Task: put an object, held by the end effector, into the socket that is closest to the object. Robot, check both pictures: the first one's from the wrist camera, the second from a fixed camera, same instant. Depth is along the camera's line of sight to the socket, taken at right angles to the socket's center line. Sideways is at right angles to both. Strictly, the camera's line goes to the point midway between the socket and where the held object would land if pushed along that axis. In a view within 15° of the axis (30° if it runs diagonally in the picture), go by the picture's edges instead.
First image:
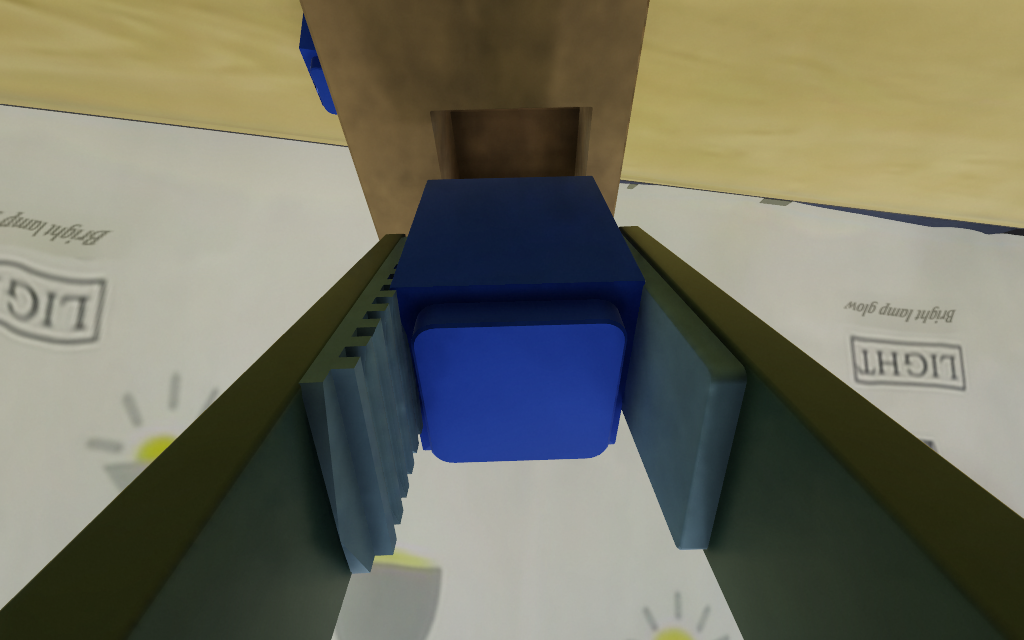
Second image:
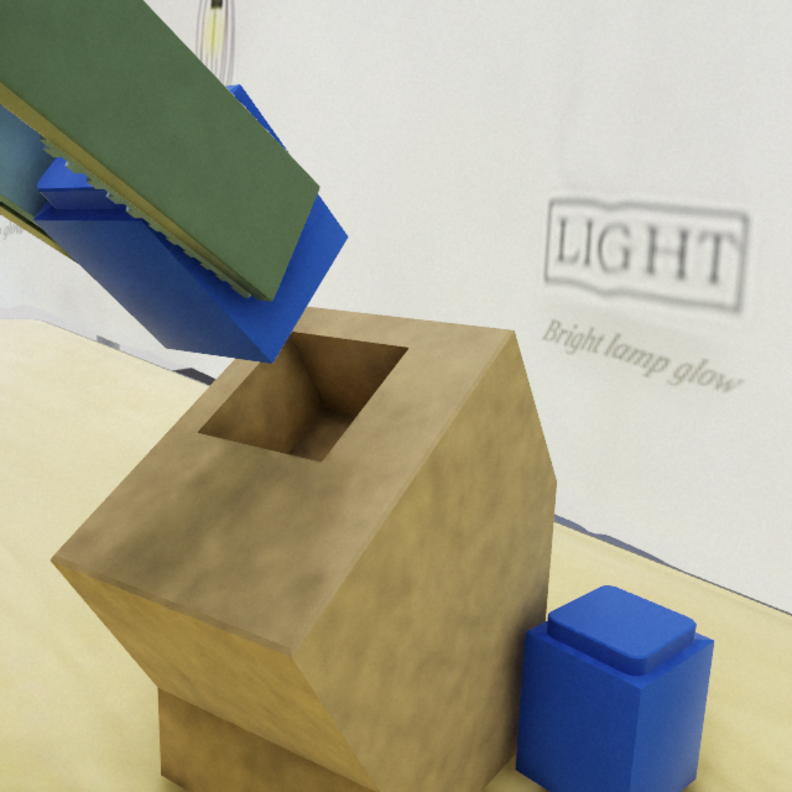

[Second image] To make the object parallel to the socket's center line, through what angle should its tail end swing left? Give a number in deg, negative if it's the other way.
-12
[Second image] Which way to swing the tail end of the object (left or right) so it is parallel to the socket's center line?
right
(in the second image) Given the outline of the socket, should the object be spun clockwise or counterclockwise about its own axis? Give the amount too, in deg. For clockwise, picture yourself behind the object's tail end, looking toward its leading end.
1° counterclockwise
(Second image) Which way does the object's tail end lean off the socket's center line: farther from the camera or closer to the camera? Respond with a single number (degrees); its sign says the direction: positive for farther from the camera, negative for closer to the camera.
-6
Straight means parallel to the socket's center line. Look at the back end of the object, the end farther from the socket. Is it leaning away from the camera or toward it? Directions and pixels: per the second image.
Toward it
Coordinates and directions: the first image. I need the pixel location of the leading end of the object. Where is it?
[511, 251]
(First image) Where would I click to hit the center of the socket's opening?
[513, 180]
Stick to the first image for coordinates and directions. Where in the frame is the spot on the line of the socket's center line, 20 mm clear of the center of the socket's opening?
[511, 231]
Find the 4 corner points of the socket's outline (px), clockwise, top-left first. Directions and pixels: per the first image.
[429, 110], [592, 106], [579, 236], [451, 237]
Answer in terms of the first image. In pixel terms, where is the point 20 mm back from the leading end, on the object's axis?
[514, 304]
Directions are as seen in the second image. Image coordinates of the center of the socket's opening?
[303, 390]
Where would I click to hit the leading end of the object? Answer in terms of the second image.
[255, 294]
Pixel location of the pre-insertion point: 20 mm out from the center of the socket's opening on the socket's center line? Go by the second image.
[268, 319]
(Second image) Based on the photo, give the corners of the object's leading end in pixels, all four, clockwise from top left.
[241, 234], [349, 236], [273, 364], [165, 349]
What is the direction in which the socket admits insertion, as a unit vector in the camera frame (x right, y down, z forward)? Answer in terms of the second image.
[0.30, 0.73, 0.61]
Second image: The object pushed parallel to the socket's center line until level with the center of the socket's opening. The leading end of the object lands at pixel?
[302, 389]
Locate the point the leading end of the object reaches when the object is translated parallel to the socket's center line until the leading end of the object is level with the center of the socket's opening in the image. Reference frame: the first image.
[514, 180]
